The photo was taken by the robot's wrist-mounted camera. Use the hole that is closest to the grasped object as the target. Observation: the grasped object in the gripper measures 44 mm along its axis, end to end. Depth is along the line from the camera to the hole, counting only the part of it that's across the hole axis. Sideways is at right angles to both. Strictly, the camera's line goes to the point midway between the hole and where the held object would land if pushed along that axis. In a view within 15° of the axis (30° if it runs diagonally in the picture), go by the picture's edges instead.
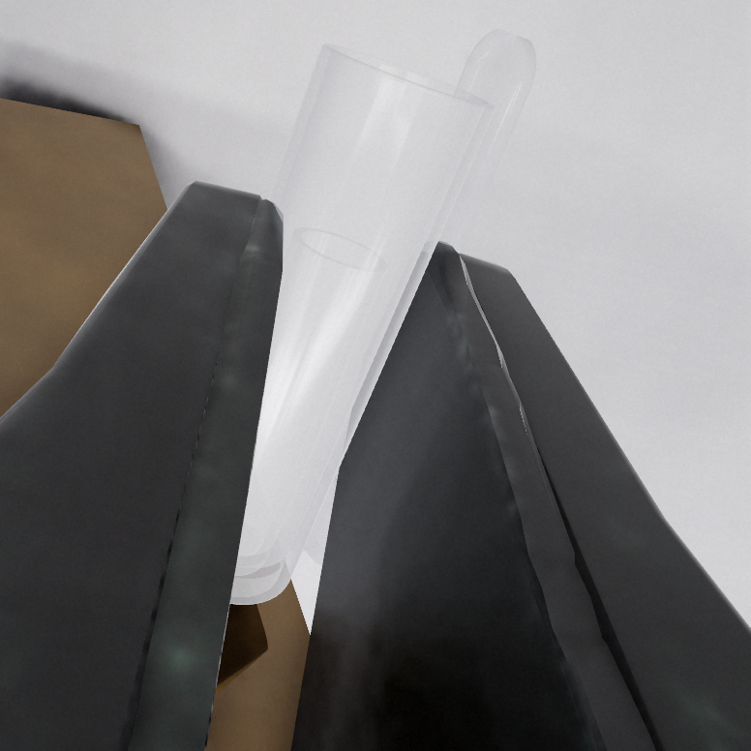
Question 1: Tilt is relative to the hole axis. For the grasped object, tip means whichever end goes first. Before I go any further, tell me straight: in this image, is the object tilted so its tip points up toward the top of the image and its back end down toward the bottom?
No
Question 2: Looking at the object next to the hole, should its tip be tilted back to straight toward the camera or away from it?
Its tip should be tilted back away from the camera.
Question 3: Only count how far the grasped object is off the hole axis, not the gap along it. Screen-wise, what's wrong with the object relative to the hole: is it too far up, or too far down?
It's too far up on the screen.
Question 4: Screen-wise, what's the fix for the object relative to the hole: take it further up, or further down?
Take it further down on the screen.
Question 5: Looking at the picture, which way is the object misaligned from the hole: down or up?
Up
